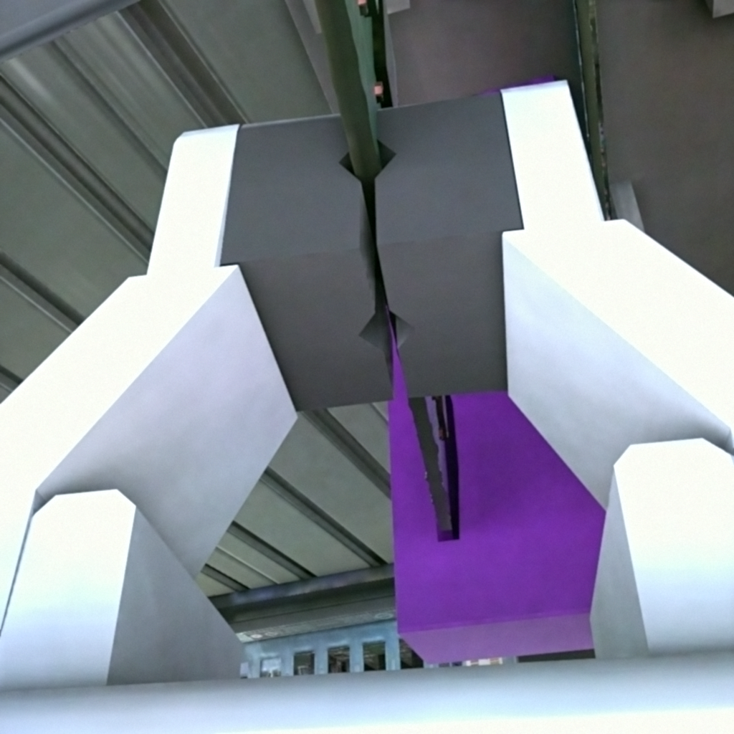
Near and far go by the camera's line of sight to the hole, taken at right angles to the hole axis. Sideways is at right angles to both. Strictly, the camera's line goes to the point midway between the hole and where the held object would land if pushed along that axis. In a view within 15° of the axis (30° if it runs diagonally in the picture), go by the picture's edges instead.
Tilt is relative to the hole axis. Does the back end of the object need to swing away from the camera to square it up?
Yes
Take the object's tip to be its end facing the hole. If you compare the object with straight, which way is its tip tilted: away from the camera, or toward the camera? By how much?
Away from the camera, 6 degrees
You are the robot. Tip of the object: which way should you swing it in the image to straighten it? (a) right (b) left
a
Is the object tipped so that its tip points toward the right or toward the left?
Its tip points toward the left.
